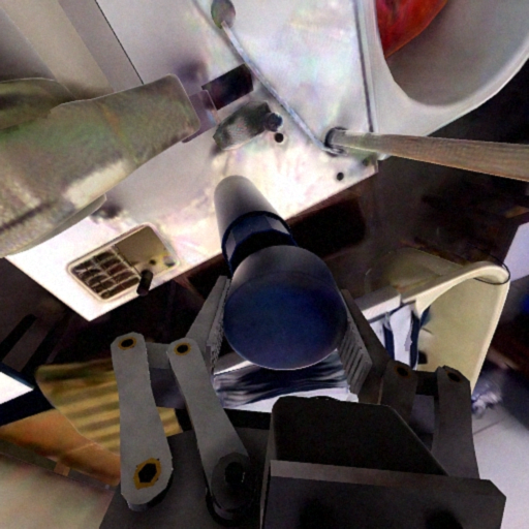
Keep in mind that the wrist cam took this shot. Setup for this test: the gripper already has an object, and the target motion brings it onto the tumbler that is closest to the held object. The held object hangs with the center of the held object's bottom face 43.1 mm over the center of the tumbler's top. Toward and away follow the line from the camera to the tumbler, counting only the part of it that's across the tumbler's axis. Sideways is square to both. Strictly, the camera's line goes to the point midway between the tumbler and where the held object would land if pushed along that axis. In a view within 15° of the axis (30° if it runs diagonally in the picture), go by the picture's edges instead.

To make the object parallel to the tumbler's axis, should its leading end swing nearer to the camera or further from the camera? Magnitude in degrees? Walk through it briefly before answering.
Leading end at [282, 292]
30 mm back along its center line: [284, 323]
If it were straight, that would be at [298, 325]
The difference has a component of 6.0 px nearer to the camera
At about 1.26 px/mm, that's 6.0 / 1.26 = 4.8 mm
Its back end leans asin(4.8 / 30) = 9° that way, so its leading end points further from the camera
So: 9° nearer
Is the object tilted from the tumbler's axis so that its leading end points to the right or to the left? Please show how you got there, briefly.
Leading end at [282, 292]
30 mm back along its center line: [284, 323]
If it were straight, that would be at [298, 325]
The difference has a component of 11.8 px to the left
At about 1.86 px/mm, that's 11.8 / 1.86 = 6.3 mm
Its back end leans asin(6.3 / 30) = 12° that way, so its leading end points to the right
So: Right
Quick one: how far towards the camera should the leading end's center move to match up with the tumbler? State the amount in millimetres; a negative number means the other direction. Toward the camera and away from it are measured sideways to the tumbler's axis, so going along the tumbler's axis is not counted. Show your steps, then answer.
Leading end at [282, 292], tumbler at [266, 263]
Gap along the axis ≈ 43.1 mm
Pushed straight on, it lands at [266, 259]
Its miss has a component of 3.3 px nearer to the camera
Scale that way ≈ 1.04 px/mm
Offset = 3.3 / 1.04 = 3.2 mm
So: -3.2
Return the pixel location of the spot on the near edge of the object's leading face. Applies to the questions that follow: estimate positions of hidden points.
[263, 247]
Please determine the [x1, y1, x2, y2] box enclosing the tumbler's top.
[228, 228, 300, 292]
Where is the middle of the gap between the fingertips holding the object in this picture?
[281, 294]
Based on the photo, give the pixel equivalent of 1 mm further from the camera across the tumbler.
1.0
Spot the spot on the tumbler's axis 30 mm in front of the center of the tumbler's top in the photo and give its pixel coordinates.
[275, 284]
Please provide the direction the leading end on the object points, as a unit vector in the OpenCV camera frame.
[0.03, -0.46, 0.89]
